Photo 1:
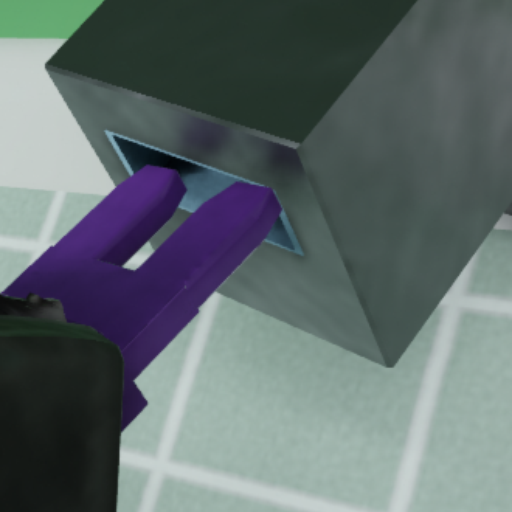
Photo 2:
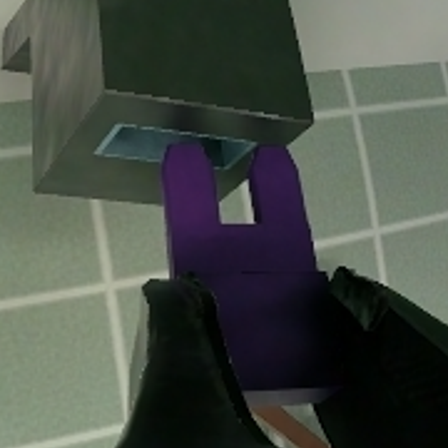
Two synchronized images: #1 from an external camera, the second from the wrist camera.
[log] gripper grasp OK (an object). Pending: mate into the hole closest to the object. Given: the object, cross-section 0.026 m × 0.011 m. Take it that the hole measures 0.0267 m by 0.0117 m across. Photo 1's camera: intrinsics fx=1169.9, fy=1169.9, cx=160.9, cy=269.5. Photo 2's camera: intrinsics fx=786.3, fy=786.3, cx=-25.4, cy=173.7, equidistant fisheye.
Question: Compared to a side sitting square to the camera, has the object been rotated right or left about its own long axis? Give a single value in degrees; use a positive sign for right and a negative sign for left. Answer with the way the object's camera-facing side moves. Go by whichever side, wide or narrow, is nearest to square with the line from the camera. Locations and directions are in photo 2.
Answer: 20
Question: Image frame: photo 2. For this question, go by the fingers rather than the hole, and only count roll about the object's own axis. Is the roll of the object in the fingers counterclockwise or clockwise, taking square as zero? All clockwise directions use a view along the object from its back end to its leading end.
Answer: Counterclockwise
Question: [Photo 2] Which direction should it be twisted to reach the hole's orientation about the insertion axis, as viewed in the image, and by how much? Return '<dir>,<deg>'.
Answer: clockwise,12
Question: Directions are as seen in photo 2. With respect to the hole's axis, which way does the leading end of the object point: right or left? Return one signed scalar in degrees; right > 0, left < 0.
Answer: -1
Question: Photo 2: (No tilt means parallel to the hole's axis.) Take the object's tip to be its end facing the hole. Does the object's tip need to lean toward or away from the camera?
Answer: It needs to lean toward the camera.
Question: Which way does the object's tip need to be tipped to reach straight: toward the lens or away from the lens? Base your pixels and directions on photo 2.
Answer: Toward the lens, by 6°.
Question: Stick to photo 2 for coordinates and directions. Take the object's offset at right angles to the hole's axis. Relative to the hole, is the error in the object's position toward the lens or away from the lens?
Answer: Toward the lens
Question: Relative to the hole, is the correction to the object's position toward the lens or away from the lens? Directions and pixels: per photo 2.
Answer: Away from the lens
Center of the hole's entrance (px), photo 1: [200, 190]
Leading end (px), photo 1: [214, 184]
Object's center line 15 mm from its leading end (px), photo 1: [129, 267]
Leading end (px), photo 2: [226, 148]
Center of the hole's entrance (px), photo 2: [176, 148]
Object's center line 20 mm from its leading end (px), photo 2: [241, 246]
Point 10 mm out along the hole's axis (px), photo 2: [181, 197]
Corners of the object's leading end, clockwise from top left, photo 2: [166, 140], [289, 143], [283, 155], [162, 152]
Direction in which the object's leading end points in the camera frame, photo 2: [0.03, -0.86, 0.51]
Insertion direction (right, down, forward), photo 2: [0.02, -0.91, 0.42]
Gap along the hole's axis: 2.2 mm
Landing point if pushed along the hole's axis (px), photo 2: [225, 137]
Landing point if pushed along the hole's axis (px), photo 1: [225, 170]
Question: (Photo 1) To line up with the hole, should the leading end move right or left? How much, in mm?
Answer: 0.7 mm left
